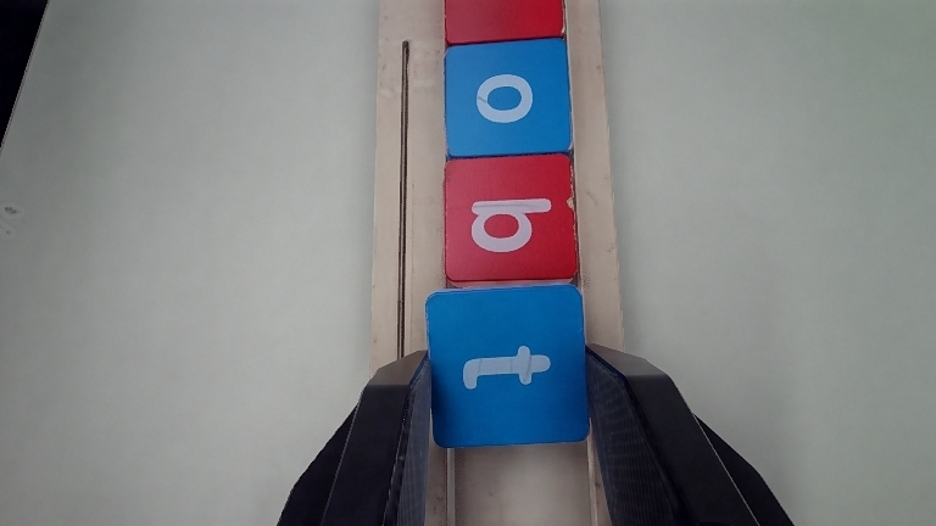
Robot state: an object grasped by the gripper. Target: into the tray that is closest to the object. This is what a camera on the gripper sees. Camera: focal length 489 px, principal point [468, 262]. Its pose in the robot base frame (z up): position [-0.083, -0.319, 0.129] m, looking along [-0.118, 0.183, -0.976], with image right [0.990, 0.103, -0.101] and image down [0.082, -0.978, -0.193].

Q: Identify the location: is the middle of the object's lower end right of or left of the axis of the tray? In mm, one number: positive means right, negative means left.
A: -2.3
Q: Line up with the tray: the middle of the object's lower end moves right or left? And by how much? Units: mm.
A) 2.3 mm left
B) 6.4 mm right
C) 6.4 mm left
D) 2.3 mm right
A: D
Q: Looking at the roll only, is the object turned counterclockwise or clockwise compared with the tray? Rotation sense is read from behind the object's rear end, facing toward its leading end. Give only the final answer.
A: Counterclockwise
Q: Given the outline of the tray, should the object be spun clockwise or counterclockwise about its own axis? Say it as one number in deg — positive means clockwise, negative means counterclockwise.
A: +1.9
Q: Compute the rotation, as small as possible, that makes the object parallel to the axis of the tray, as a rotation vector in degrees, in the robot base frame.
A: [-12, -5, 0]
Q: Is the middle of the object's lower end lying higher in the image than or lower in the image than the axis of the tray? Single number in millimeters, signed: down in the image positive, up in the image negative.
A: -14.4
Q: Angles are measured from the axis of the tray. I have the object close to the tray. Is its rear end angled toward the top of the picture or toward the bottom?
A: Bottom
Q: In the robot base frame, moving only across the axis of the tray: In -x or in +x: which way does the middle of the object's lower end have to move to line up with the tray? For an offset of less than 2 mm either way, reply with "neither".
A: +x
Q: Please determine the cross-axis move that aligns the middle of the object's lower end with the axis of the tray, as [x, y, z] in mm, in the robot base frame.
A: [3.8, -14.1, 0.0]
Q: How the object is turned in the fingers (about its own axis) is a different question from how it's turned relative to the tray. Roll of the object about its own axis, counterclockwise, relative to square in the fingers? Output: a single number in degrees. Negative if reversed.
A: +1.6
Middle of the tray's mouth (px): [517, 419]
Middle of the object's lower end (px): [505, 357]
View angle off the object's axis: 12.3°
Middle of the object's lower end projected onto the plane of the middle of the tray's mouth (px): [506, 357]
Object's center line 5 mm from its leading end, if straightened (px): [504, 357]
